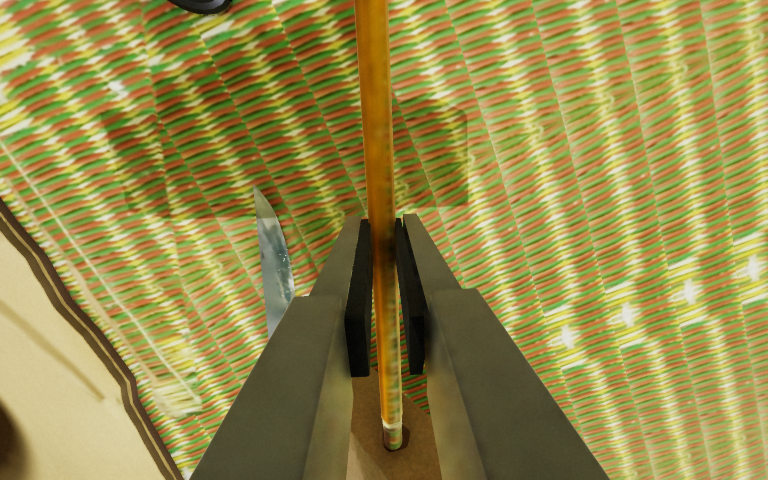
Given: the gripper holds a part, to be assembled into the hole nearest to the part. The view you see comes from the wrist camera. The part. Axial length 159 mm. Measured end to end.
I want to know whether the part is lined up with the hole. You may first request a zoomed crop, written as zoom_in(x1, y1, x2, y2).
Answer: zoom_in(330, 350, 460, 480)
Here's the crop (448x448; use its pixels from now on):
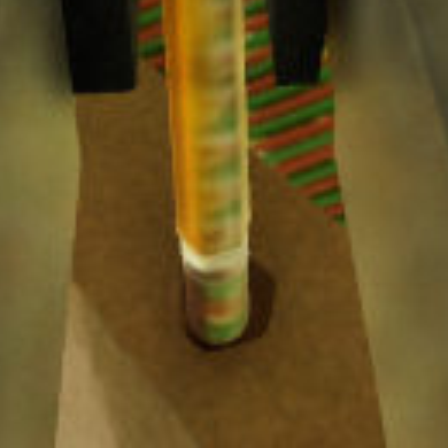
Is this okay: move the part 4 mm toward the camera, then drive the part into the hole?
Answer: Not yet. That move goes the wrong way. Tilt the part's rear end 6° away from the camera, pivoting on its leading end. Move the part 4 mm away from the camera. Then guide it straight in.
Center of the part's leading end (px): (218, 318)
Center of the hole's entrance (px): (221, 296)
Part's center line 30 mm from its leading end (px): (207, 104)
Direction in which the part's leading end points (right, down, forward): [0.05, 0.95, 0.30]
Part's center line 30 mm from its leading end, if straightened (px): (207, 83)
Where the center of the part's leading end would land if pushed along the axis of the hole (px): (219, 331)
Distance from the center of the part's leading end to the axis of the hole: 4 mm
